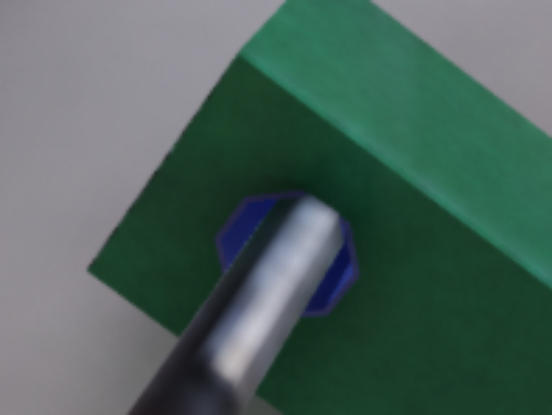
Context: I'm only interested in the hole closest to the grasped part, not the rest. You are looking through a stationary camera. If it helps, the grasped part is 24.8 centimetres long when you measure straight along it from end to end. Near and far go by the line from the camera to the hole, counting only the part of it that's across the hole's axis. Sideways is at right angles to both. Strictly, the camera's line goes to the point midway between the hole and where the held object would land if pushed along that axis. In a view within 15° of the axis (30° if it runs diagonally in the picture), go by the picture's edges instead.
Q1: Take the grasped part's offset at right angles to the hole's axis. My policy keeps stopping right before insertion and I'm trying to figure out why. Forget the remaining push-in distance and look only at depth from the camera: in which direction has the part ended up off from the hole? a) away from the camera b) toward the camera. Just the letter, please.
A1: b
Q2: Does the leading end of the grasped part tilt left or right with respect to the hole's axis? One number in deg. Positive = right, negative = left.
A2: 0
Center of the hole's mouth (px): (286, 256)
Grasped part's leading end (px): (303, 230)
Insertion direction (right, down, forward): [0.22, -0.41, 0.88]
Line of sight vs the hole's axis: 32 deg
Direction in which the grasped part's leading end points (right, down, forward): [0.24, -0.43, 0.87]
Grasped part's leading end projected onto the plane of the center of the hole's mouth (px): (307, 224)
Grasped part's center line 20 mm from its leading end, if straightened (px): (235, 336)
